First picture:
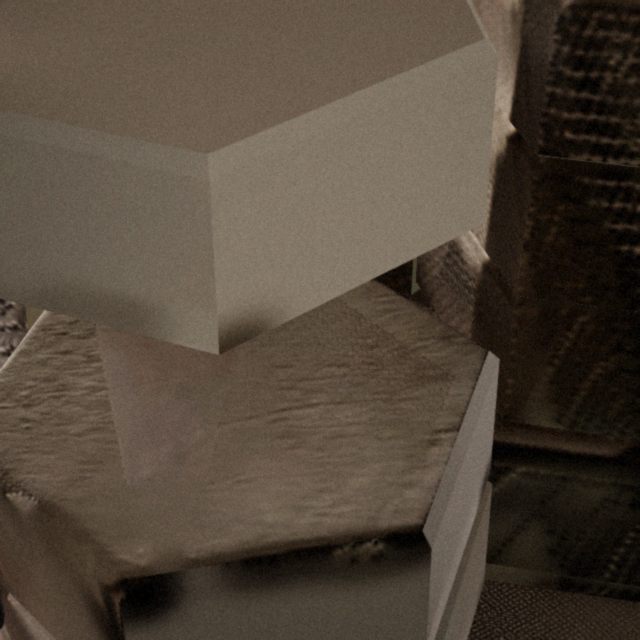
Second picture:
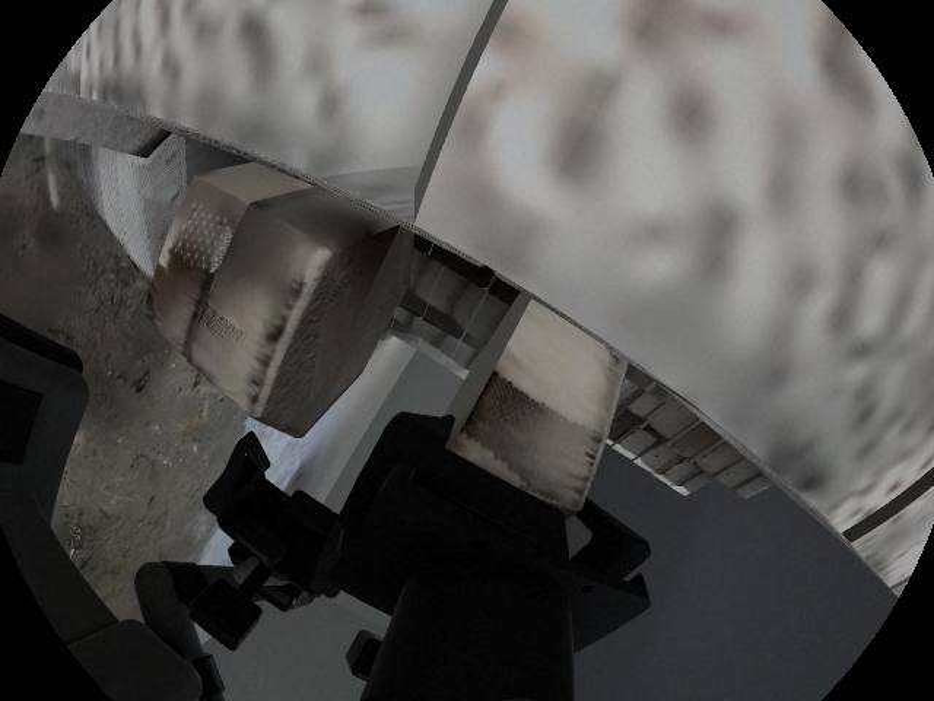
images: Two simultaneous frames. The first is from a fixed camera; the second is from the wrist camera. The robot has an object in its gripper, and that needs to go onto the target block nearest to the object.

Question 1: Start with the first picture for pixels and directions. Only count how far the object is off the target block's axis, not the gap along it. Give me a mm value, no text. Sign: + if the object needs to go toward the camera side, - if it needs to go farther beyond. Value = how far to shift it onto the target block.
9.9
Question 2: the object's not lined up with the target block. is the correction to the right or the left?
to the right
